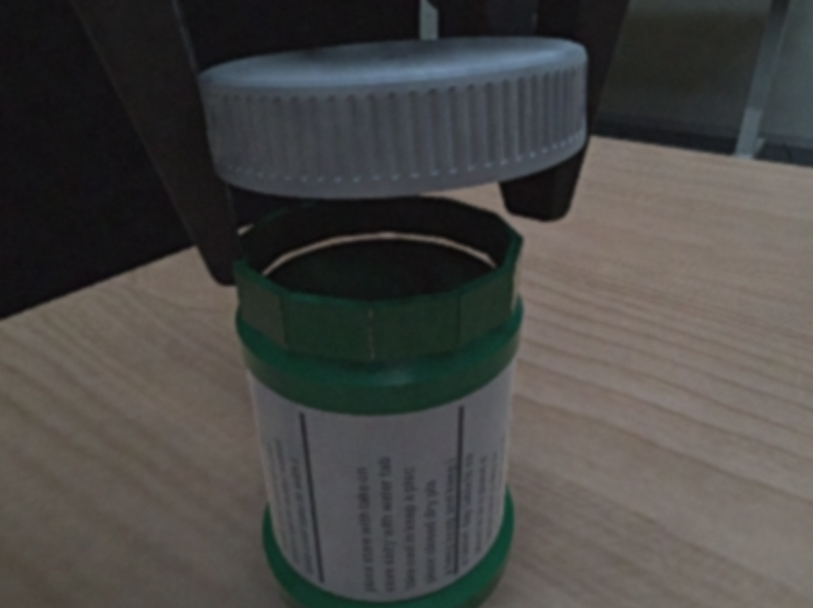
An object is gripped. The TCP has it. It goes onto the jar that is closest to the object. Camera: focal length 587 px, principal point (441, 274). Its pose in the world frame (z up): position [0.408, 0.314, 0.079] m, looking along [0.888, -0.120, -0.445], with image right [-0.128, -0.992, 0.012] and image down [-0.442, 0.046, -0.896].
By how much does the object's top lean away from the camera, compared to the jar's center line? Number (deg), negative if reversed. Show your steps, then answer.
If it were straight, the object would be seen about 76° from end-on
It's seen about 77° from end-on
Its top leans 77 - 76 = 1° away from the camera, so its bottom points towards the camera
Answer: 1

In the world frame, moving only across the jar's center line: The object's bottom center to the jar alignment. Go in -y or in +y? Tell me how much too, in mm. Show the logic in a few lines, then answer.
Move right ≈ -2.8 mm, along [-0.04, -1.00, 0.00]
Move away from the camera ≈ -0.3 mm, along [1.00, -0.04, 0.00]
y: -2.8 × -1.0 + -0.3 × -0.04 = 2.8 mm
Answer: 2.8 mm +y

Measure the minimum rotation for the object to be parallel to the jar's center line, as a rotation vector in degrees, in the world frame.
[4, -1, 0]

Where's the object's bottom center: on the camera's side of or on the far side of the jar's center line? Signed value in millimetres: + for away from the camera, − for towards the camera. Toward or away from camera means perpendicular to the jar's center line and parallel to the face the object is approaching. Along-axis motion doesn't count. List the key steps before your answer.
Bottom at (401, 140), jar at (380, 237)
Gap along the axis ≈ 11.9 mm
Pushed straight on, it lands at (403, 236)
Its miss has a component of 0.8 px away from the camera
Scale that way ≈ 3.14 px/mm
Offset = 0.8 / 3.14 = 0.3 mm
Answer: 0.3

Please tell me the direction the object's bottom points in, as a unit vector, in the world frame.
[-0.02, -0.07, -1.00]

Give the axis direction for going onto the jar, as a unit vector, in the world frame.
[0.00, 0.00, -1.00]

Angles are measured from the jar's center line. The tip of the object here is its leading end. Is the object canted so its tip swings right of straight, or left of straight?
Right

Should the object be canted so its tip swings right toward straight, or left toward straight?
Left

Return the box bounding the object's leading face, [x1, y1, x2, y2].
[214, 106, 584, 198]

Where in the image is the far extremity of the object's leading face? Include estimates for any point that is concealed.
(397, 109)

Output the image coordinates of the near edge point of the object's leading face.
(407, 195)

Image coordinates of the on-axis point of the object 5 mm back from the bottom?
(397, 95)

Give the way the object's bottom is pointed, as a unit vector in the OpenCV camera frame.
[0.06, 0.90, 0.43]

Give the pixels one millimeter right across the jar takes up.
8.2

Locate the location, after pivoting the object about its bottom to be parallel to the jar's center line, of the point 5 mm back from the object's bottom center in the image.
(400, 95)
